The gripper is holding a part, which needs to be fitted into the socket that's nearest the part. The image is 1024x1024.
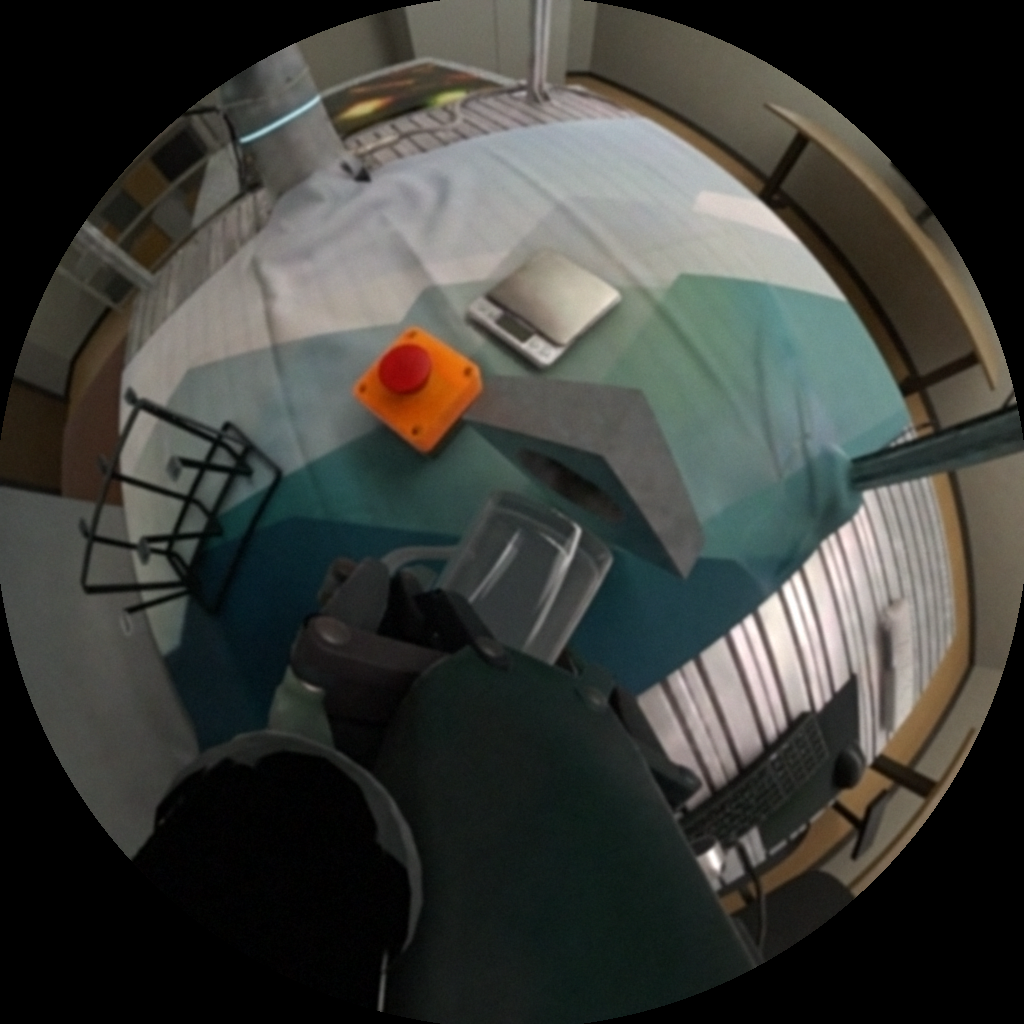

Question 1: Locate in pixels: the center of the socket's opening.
[569, 486]

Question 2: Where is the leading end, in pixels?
[550, 527]

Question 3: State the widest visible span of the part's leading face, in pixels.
141 px

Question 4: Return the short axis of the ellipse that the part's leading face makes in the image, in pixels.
33 px

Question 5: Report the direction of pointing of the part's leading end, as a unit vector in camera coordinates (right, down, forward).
[0.50, -0.84, 0.21]

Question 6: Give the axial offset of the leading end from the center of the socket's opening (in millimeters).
26.3 mm

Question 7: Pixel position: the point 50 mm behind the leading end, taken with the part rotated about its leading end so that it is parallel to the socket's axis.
[496, 610]

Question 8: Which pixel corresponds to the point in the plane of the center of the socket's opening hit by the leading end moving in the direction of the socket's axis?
[577, 484]

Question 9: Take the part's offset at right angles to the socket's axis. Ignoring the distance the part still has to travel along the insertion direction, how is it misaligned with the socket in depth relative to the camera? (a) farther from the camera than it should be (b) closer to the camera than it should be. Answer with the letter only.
b

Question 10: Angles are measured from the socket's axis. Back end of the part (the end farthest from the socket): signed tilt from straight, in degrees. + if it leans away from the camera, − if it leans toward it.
-7.7°

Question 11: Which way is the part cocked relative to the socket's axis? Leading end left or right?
left
